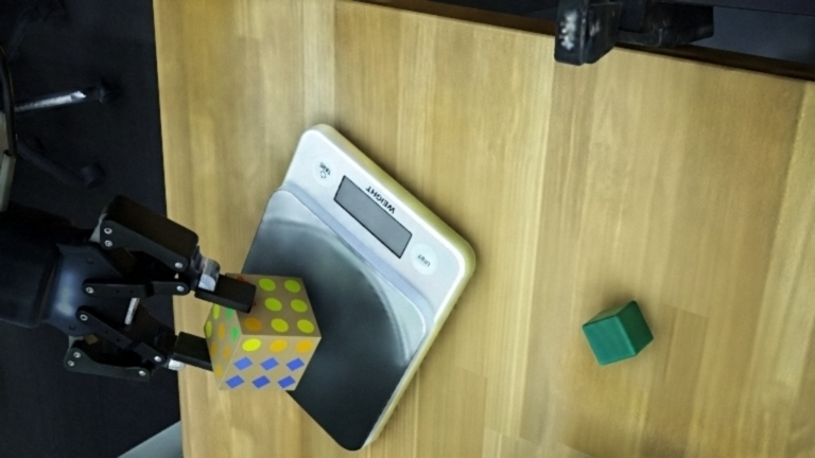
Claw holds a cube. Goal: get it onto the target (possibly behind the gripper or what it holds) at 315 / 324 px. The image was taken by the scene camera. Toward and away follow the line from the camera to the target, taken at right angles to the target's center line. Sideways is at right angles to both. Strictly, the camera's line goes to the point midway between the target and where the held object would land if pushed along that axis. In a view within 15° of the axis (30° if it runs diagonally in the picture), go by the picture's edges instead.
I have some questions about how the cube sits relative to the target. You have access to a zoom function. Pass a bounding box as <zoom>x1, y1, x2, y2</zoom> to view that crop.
<zoom>160, 48, 570, 458</zoom>
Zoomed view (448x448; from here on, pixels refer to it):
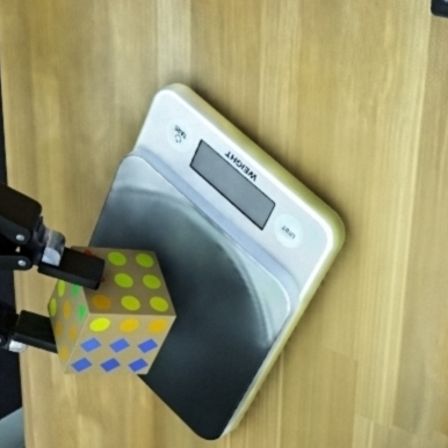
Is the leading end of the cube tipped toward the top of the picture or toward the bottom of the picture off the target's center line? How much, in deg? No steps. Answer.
28 degrees down
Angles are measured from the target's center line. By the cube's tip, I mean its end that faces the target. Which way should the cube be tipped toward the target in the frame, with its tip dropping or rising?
rising
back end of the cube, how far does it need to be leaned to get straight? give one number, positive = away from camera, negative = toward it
-13°
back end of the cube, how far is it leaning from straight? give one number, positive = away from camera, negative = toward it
+13°
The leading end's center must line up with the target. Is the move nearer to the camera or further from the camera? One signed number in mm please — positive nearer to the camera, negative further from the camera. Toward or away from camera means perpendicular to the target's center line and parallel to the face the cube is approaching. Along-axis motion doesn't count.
1.4
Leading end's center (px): [151, 312]
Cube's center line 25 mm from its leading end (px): [114, 311]
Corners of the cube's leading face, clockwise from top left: [154, 250], [177, 316], [147, 374], [127, 308]
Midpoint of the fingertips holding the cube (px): [91, 311]
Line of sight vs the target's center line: 49 degrees
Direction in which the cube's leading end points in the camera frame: [0.87, 0.08, 0.49]
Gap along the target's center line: 17.0 mm
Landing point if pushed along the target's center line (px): [168, 302]
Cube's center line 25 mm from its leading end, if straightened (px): [123, 327]
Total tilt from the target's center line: 31 degrees
